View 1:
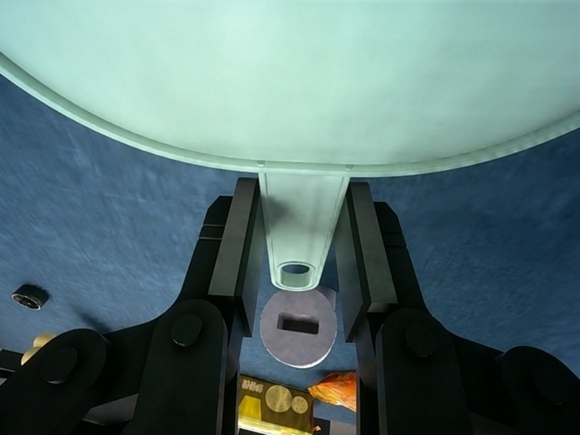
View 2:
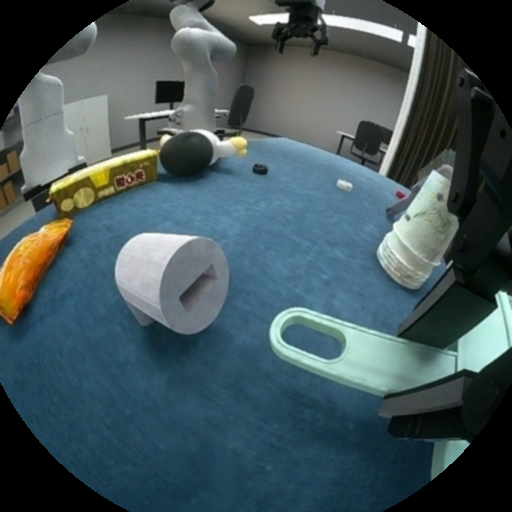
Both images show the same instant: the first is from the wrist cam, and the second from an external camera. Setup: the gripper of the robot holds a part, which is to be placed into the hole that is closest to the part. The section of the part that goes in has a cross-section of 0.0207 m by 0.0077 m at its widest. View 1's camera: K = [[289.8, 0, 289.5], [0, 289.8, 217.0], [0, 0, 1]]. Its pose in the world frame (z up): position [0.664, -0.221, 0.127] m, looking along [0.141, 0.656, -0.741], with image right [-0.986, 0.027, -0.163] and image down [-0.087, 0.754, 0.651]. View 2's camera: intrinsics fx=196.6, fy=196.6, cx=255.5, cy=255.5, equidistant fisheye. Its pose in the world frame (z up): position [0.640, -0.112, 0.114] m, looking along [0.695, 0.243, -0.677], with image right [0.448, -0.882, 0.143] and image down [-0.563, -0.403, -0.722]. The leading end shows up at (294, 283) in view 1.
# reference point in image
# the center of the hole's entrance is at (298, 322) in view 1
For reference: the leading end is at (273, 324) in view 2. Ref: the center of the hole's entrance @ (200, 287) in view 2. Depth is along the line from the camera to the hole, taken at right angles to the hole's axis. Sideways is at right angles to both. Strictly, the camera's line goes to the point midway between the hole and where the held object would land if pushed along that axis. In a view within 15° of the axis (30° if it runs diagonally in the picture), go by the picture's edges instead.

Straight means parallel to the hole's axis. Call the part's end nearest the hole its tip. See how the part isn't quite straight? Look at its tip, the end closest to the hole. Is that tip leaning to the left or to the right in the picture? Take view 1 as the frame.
Left
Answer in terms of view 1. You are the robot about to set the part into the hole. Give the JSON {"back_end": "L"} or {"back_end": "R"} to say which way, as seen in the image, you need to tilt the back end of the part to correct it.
{"back_end": "L"}
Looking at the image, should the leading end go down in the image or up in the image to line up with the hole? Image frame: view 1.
Down
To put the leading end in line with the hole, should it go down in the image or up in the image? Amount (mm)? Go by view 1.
Down, 12.6 mm
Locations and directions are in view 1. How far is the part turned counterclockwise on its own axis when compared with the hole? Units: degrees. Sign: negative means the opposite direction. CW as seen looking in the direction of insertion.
6
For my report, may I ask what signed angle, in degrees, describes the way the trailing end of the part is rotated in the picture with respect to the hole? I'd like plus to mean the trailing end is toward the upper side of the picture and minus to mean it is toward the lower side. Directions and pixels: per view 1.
+7°
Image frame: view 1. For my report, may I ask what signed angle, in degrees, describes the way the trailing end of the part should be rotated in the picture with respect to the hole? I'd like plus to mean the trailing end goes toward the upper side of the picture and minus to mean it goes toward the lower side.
-7°
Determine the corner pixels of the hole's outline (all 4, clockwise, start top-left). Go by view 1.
(279, 311), (319, 316), (317, 334), (276, 328)
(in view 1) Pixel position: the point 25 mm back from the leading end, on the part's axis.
(296, 259)
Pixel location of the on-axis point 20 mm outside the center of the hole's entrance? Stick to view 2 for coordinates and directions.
(240, 299)
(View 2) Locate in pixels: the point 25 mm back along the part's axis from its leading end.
(334, 349)
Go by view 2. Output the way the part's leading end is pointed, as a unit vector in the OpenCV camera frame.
[-0.85, -0.27, 0.45]
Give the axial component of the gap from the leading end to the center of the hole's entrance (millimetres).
30.3 mm
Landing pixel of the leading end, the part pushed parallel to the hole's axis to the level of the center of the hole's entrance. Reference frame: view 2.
(211, 305)
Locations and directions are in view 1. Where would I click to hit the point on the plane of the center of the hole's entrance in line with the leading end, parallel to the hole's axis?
(298, 298)
